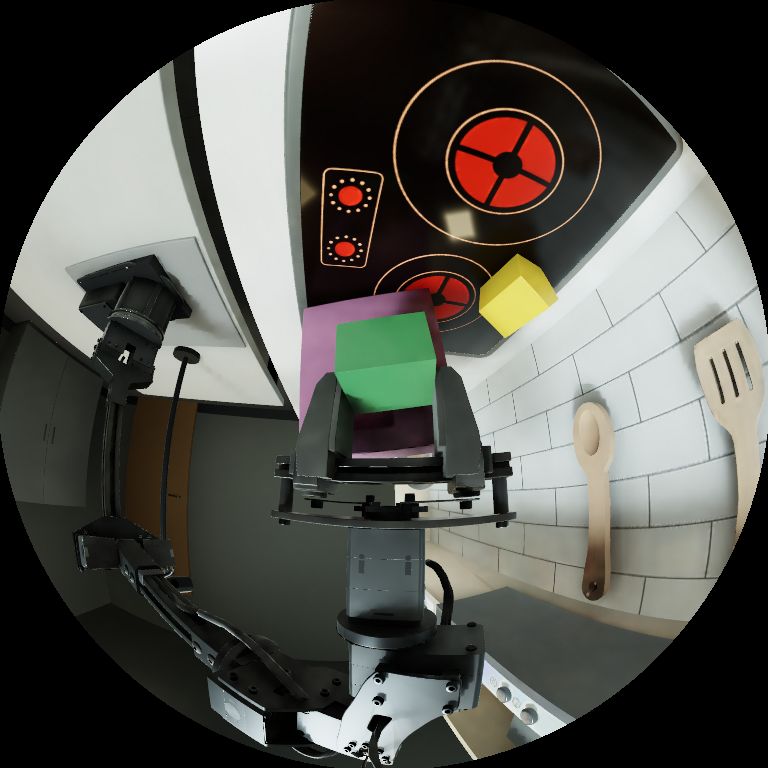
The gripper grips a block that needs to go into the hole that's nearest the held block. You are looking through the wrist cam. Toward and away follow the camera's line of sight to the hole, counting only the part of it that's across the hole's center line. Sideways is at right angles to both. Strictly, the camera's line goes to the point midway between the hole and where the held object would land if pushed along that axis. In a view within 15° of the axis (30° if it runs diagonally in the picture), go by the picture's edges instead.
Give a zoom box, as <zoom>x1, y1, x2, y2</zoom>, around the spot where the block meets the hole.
<zoom>280, 260, 510, 490</zoom>
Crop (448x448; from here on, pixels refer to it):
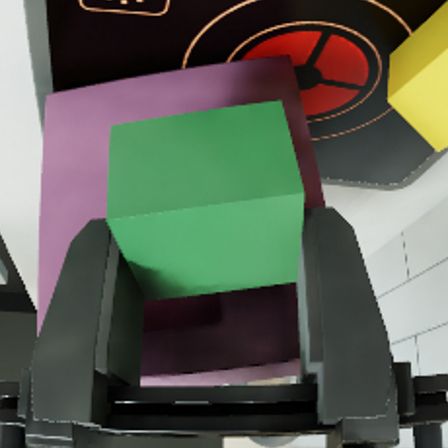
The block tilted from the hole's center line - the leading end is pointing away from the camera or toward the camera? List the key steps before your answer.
Leading end at [217, 247]
30 mm back along its center line: [203, 175]
If it were straight, that would be at [204, 196]
The difference has a component of 20.9 px away from the camera
At about 4.22 px/mm, that's 20.9 / 4.22 = 5.0 mm
Its tail end leans asin(5.0 / 30) = 10° that way, so its leading end points toward the camera
=> Toward
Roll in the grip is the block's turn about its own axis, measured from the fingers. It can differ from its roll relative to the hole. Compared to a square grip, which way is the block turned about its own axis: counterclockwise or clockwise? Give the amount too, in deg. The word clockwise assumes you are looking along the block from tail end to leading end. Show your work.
Across its leading end, its midline runs from [146, 257] to [290, 237]
Square in the fingers, that would run from [146, 250] to [291, 244]
So it's rolled about 6° counterclockwise
=> 6° counterclockwise
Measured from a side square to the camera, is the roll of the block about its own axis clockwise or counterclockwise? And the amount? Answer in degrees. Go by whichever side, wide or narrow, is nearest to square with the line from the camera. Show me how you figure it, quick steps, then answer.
Across its leading end, its midline runs from [146, 257] to [290, 237]
Square to the camera, that would run from [146, 261] to [289, 233]
So it's rolled about 4° clockwise
=> 4° clockwise
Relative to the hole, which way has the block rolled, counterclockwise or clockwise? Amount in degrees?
0°
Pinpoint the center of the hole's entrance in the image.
[144, 281]
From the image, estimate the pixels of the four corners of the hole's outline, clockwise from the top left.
[75, 242], [211, 223], [223, 323], [77, 339]
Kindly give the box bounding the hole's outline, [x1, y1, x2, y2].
[75, 223, 223, 339]
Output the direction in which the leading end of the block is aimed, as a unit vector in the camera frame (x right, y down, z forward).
[0.13, 0.52, 0.84]
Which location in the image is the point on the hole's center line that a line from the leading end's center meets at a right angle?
[131, 264]
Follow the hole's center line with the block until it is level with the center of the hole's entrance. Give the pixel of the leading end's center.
[222, 266]
